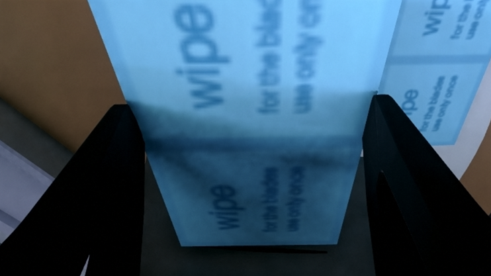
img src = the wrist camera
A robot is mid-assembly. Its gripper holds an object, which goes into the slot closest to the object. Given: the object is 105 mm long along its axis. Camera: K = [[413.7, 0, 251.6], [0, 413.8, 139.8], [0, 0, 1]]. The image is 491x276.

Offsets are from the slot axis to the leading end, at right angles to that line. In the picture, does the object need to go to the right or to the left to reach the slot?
It needs to go to the left.

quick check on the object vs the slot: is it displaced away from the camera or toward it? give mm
toward the camera, 1.8 mm

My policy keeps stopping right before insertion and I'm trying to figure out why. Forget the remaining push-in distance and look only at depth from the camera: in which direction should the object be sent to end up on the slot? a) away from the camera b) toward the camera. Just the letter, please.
a

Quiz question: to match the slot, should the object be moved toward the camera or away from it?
Away from it

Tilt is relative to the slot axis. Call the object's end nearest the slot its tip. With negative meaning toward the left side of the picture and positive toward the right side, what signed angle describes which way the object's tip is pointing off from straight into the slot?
+9°

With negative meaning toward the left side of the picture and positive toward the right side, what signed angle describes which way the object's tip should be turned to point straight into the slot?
-9°

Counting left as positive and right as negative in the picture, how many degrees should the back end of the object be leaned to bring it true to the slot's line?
-9°
